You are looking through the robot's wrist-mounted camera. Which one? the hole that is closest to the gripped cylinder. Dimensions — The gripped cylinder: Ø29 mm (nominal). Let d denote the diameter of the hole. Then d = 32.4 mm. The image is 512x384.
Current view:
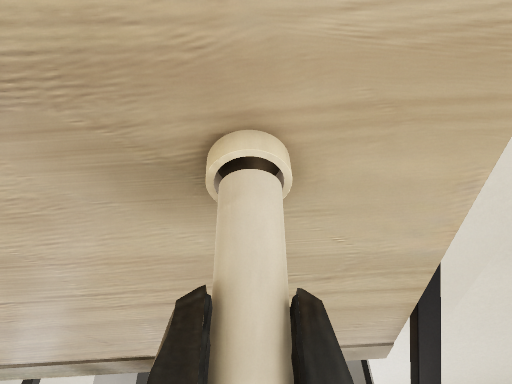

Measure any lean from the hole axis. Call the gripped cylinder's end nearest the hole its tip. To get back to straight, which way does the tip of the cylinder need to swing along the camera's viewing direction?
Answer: Away from the camera
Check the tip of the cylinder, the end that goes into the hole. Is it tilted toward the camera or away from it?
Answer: Toward the camera
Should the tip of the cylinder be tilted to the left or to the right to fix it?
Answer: The tip should be tilted to the left.
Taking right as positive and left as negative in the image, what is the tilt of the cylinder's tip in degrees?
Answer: 2°
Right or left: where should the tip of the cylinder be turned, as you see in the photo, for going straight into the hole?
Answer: left
